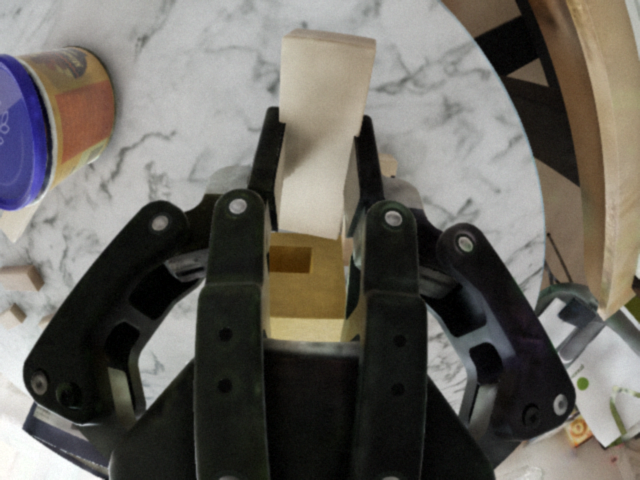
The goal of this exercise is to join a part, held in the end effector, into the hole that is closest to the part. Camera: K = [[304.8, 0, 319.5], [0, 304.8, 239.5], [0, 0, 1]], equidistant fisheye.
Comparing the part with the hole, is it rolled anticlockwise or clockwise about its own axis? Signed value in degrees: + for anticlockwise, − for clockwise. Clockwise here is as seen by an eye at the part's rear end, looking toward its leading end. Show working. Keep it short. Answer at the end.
Across its leading end, its midline runs from [282, 217] to [339, 227]
Matched to the hole, that would run from [281, 221] to [339, 223]
So it's rolled about 11° clockwise
Answer: -11

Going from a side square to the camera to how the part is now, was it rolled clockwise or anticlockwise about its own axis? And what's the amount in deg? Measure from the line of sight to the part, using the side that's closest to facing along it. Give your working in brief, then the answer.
Across its leading end, its midline runs from [282, 217] to [339, 227]
Square to the camera, that would run from [281, 219] to [340, 225]
So it's rolled about 7° clockwise
Answer: 7° clockwise

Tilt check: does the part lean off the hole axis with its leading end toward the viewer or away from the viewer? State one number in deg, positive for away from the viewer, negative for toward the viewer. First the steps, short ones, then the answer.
If it were straight, the part would be seen about 43° from end-on
It's seen about 44° from end-on
Its rear end leans 44 - 43 = 1° away from the viewer, so its leading end points toward the viewer
Answer: -1

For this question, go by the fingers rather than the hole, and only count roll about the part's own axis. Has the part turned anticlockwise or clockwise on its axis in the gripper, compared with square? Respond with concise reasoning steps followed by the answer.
Across its leading end, its midline runs from [282, 217] to [339, 227]
Square in the fingers, that would run from [281, 220] to [340, 224]
So it's rolled about 10° clockwise
Answer: Clockwise

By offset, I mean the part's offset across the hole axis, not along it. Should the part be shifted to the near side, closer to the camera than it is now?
Yes
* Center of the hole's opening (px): [285, 258]
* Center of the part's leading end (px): [310, 222]
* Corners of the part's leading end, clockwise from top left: [286, 205], [341, 215], [337, 240], [277, 229]
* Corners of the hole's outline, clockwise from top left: [260, 245], [312, 247], [312, 273], [257, 271]
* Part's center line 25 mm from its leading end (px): [315, 175]
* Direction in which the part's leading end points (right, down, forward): [-0.10, 0.64, 0.76]
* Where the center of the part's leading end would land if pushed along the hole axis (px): [307, 258]
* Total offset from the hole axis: 10.5 mm
